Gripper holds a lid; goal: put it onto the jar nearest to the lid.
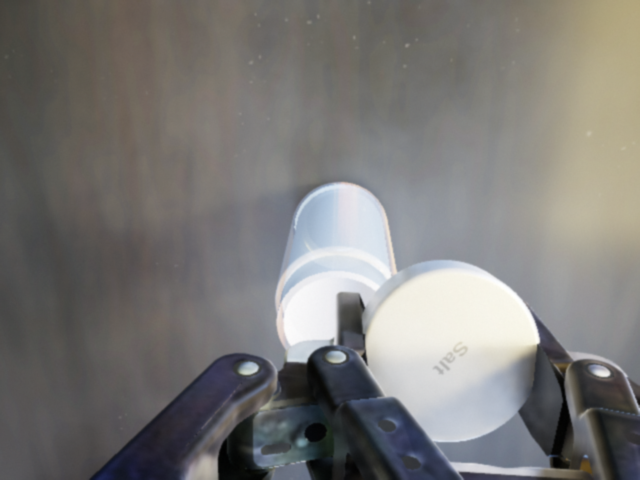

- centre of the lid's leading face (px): (439, 341)
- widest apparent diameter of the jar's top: 123 px
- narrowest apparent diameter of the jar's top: 106 px
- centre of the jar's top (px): (337, 307)
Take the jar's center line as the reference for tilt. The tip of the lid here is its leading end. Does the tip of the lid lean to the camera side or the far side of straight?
It leans to the far side, by 15.5°.
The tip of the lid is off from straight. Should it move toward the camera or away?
toward
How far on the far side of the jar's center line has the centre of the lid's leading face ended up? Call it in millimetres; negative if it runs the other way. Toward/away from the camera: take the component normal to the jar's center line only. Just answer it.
-8.8
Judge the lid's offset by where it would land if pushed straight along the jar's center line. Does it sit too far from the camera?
No.
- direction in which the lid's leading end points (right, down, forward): [0.01, -0.14, 0.99]
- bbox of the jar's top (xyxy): [276, 251, 399, 358]
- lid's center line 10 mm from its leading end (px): (448, 354)
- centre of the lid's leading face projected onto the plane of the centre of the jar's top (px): (422, 275)
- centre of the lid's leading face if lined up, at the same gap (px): (335, 377)
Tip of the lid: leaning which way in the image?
Left
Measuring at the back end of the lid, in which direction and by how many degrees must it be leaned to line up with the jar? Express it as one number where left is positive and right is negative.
+4.0°
